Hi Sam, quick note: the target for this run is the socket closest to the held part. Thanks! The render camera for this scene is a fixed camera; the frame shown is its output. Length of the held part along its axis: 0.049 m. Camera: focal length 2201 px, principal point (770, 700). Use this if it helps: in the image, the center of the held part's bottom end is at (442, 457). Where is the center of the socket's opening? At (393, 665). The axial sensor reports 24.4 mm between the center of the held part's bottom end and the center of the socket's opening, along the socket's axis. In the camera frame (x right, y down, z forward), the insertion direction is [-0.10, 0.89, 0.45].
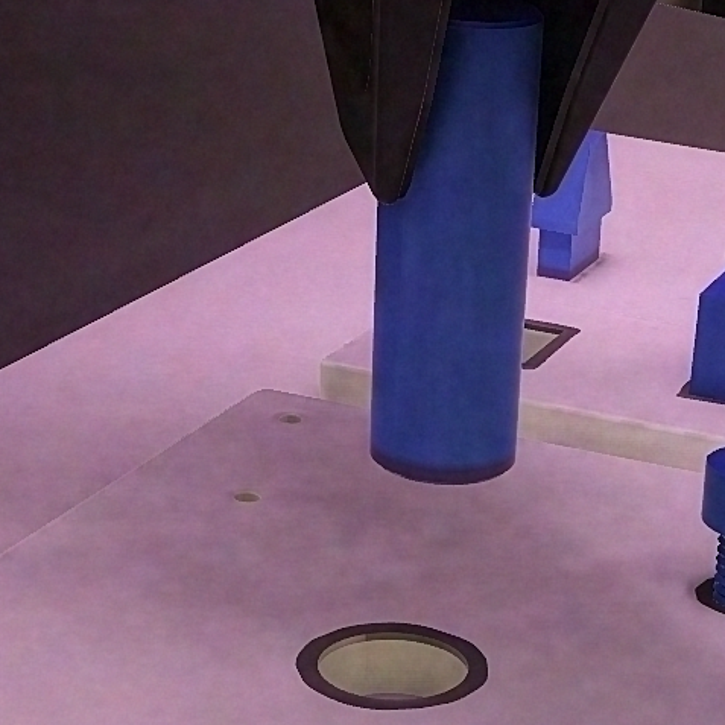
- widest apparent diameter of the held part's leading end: 146 px
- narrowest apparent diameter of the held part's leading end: 56 px
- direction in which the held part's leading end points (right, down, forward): [-0.12, 0.87, 0.47]
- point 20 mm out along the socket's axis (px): (397, 504)
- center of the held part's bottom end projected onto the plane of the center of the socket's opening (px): (435, 653)
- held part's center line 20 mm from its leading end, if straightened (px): (449, 283)
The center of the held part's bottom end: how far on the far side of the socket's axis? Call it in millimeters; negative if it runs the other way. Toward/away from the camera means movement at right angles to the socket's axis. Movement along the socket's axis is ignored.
3.4
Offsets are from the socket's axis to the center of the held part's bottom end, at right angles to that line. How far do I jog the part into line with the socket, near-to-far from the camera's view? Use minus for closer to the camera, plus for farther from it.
-3.4 mm
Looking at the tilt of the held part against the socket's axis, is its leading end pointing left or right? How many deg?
0.6 deg left
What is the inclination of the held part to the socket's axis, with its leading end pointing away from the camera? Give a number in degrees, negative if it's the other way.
1.4
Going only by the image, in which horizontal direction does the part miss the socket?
Rightward
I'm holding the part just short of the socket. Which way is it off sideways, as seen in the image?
Right.
